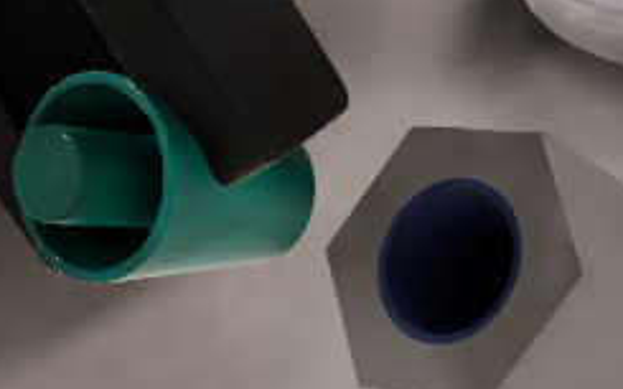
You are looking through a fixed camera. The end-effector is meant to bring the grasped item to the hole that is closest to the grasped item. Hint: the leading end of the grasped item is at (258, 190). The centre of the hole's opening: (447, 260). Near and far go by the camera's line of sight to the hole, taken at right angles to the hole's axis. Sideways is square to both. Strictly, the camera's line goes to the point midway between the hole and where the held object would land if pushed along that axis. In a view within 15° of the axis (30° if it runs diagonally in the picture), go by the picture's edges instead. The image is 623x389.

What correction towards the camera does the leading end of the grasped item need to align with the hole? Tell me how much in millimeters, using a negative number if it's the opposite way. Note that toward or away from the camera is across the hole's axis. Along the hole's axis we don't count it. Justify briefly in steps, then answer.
Leading end at (258, 190), hole at (447, 260)
Gap along the axis ≈ 32.8 mm
Pushed straight in, it lands at (434, 265)
Its miss has a component of 10.1 px further from the camera
Scale that way ≈ 6.5 px/mm
Offset = 10.1 / 6.5 = 1.6 mm
=> +1.6
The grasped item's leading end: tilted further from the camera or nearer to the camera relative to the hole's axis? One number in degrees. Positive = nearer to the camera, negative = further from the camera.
-6
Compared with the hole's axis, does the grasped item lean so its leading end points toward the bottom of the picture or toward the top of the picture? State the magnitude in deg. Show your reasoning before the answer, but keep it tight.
Leading end at (258, 190)
20 mm back along its center line: (114, 178)
If it were straight, that would be at (112, 128)
The difference has a component of 45.8 px toward the bottom of the picture
At about 10.86 px/mm, that's 45.8 / 10.86 = 4.2 mm
Its tail end leans asin(4.2 / 20) = 12° that way, so its leading end points toward the top of the picture
=> up, 12°
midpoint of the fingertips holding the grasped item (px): (206, 182)
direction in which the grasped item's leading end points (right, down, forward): [0.42, -0.05, 0.90]
